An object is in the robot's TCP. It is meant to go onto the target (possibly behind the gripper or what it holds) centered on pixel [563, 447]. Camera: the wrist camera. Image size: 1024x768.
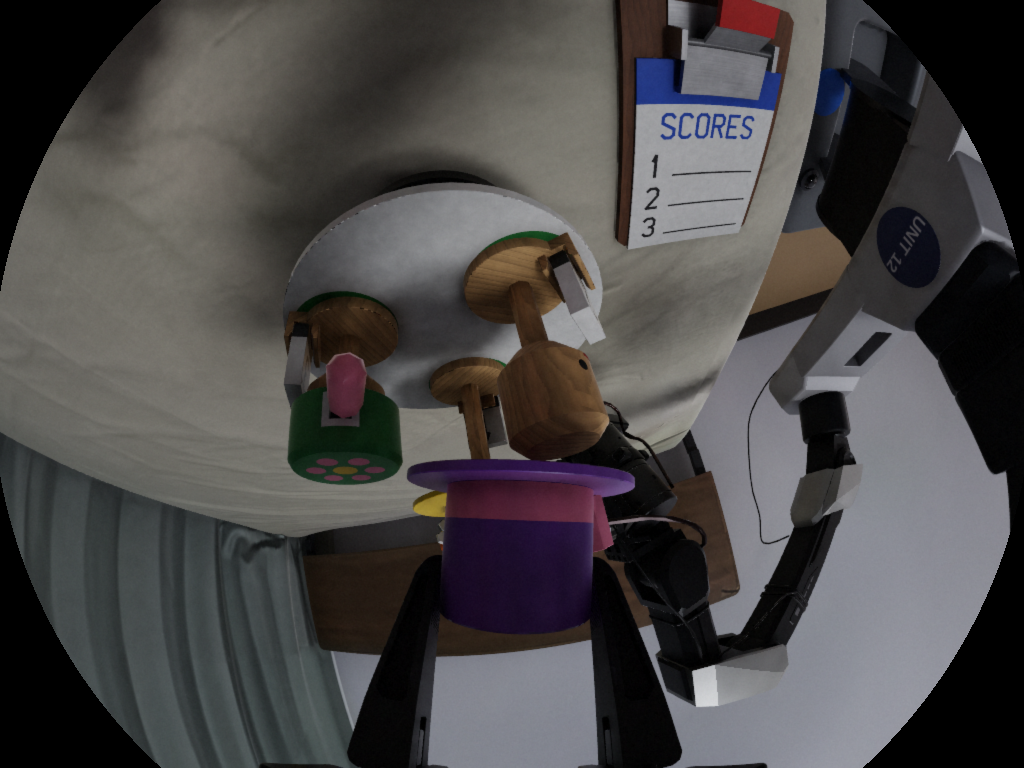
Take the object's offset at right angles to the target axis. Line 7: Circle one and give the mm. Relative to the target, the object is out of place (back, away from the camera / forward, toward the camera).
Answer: Forward, toward the camera, 5.9 mm
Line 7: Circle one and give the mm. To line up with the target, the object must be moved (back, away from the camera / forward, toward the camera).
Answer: Back, away from the camera, 5.9 mm
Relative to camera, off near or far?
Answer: Near
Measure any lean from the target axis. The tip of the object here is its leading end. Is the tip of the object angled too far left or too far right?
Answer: Too far right
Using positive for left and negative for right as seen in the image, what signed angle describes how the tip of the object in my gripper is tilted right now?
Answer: -14°
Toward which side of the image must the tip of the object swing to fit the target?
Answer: Left
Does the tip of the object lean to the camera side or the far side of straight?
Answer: It leans to the camera side, by 4°.
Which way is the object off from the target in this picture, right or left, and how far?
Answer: Left, 17.3 mm
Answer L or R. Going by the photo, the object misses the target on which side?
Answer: L
